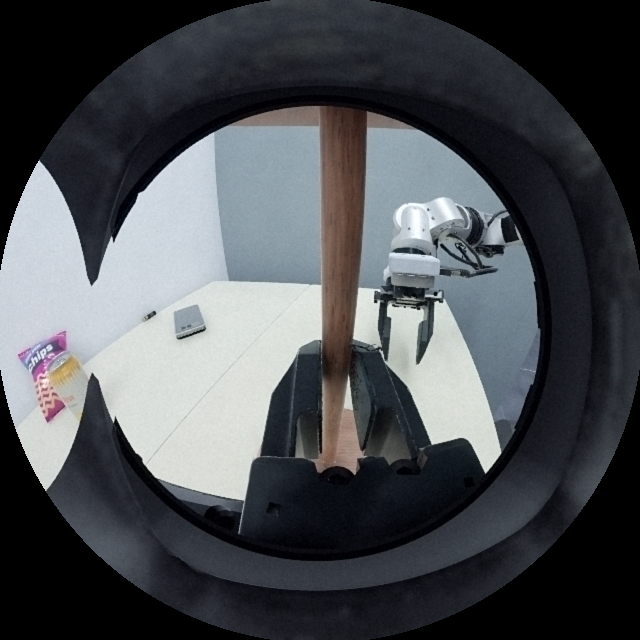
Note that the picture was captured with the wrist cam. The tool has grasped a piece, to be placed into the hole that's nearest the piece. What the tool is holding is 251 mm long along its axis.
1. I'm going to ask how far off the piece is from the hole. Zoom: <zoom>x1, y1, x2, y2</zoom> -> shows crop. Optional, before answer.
<zoom>280, 400, 380, 500</zoom>
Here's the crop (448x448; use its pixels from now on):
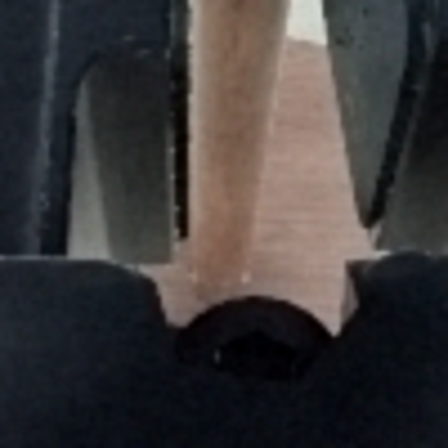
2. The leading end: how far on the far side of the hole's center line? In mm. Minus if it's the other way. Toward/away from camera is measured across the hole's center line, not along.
2
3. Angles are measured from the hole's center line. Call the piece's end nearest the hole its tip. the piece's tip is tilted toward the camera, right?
no
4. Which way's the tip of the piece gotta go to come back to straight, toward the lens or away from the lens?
Toward
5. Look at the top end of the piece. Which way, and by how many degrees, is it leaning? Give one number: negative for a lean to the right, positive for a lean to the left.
-1.6°
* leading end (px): [220, 262]
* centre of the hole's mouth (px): [219, 277]
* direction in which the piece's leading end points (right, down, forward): [0.01, 0.78, 0.62]
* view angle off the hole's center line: 25.5°
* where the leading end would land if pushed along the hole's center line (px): [220, 269]
